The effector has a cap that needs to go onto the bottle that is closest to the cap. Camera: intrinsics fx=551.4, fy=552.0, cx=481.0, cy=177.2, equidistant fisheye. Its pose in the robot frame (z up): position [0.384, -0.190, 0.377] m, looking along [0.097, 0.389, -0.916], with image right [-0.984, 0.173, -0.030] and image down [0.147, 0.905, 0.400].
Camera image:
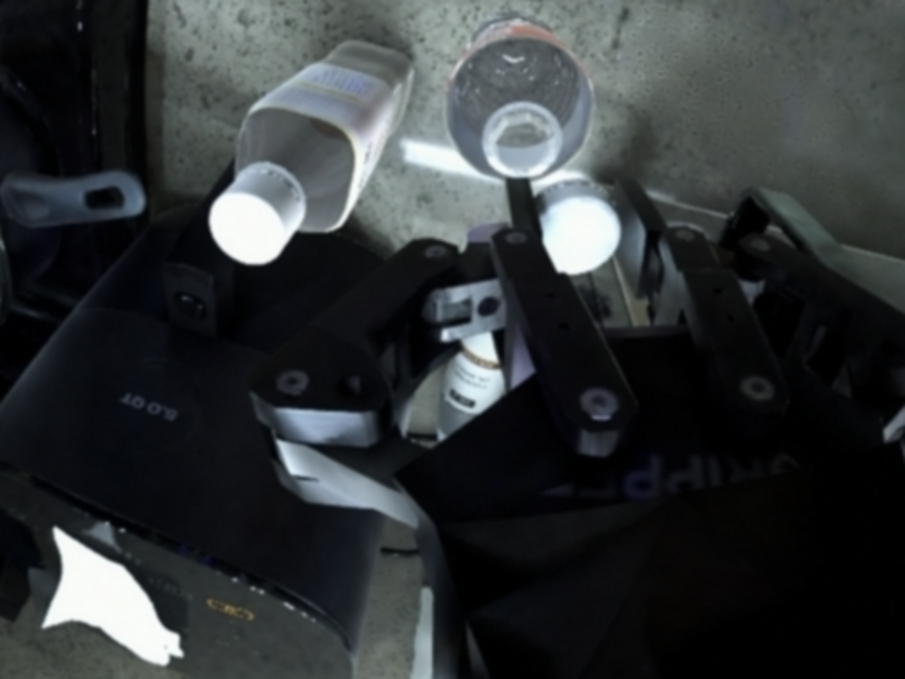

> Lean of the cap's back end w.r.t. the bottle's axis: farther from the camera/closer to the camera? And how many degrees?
farther, 3°

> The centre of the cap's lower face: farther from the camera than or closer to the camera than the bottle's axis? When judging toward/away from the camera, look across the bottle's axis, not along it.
farther

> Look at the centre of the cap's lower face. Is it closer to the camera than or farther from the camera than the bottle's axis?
farther

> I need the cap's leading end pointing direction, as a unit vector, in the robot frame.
[0.05, -0.05, -1.00]

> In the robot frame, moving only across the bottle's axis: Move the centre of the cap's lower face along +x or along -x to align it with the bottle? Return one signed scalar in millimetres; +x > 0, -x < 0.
12

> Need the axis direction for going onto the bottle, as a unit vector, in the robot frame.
[0.00, 0.00, -1.00]

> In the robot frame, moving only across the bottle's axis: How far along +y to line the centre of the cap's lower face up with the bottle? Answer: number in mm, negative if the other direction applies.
-14
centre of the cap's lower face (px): [570, 218]
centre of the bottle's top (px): [523, 149]
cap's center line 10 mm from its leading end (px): [575, 235]
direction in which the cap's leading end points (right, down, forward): [-0.03, -0.44, 0.90]
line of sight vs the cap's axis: 32°
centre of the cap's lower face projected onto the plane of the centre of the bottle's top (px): [561, 180]
